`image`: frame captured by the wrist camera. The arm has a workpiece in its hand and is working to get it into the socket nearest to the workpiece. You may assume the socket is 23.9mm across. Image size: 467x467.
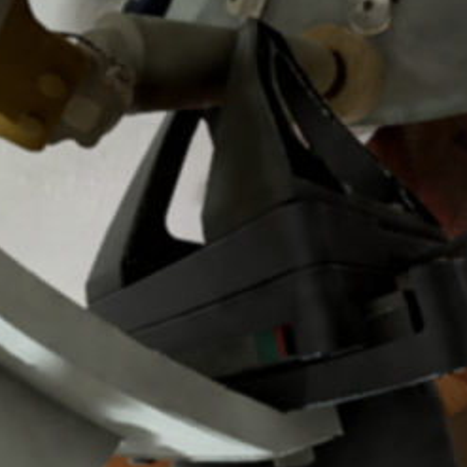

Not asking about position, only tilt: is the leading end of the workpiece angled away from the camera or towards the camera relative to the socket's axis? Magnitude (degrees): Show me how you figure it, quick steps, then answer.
If it were straight, the workpiece would be seen about 33° from end-on
It's seen about 25° from end-on
Its back end leans 33 - 25 = 8° towards the camera, so its leading end points away from the camera
=> 8 degrees away

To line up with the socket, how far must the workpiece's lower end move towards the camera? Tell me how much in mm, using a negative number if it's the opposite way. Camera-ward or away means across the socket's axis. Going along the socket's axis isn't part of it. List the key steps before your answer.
Leading end at (315, 68), socket at (321, 73)
Gap along the axis ≈ 2.3 mm
Pushed straight in, it lands at (318, 69)
Its miss has a component of 3.1 px away from the camera
Scale that way ≈ 2.03 px/mm
Offset = 3.1 / 2.03 = 1.5 mm
=> 1.5

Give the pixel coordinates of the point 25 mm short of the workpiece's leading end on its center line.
(286, 67)

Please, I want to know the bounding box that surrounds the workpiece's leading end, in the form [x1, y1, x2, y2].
[295, 45, 337, 92]

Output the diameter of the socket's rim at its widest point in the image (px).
57

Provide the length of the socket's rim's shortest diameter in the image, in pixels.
48

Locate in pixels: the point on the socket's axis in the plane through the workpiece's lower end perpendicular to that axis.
(318, 73)

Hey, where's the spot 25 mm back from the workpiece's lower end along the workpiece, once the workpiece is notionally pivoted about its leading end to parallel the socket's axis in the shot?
(279, 62)
